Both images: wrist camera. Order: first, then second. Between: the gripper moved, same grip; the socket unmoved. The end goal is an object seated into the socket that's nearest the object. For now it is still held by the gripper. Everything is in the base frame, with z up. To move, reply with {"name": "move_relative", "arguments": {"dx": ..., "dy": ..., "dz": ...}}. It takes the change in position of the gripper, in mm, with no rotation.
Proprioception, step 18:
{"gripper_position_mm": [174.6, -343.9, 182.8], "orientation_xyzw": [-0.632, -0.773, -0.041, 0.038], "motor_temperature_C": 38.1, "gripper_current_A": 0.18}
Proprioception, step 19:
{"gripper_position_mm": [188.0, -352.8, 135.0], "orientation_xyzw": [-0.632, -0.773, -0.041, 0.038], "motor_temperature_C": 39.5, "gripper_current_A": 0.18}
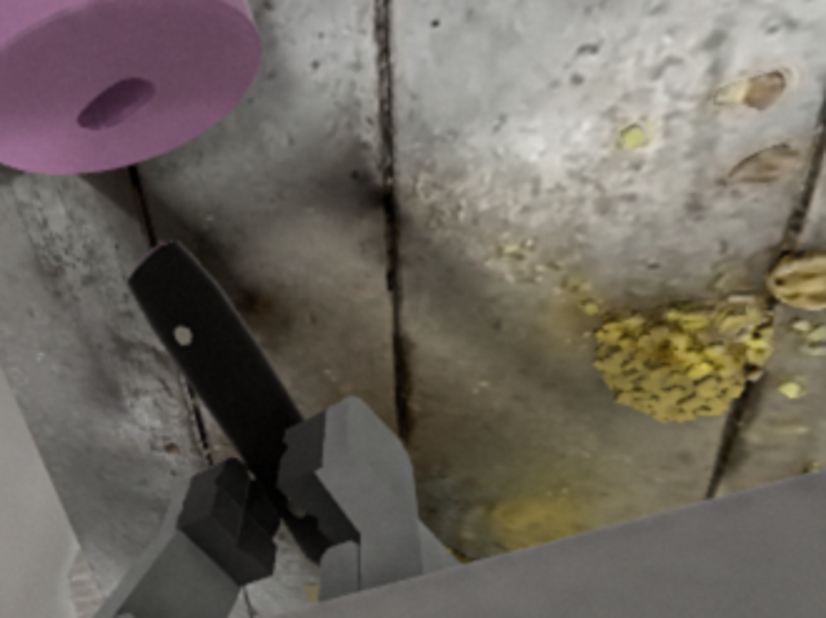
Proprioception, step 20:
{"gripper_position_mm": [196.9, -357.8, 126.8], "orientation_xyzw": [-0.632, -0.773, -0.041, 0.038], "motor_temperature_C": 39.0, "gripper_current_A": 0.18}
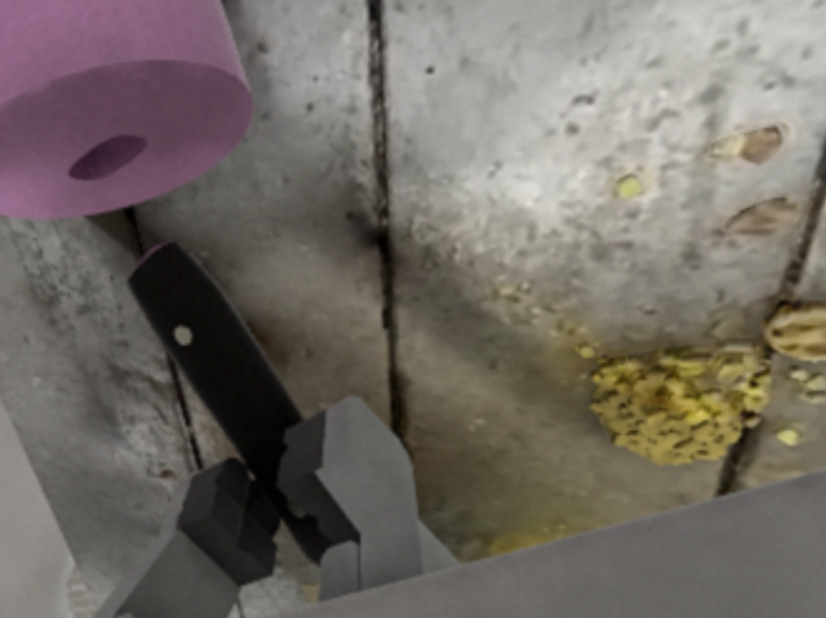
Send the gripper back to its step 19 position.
{"name": "move_relative", "arguments": {"dx": -8.9, "dy": 5.0, "dz": 8.2}}

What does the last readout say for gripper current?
0.18 A

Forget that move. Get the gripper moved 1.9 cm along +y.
{"name": "move_relative", "arguments": {"dx": 0.0, "dy": 19.0, "dz": 0.0}}
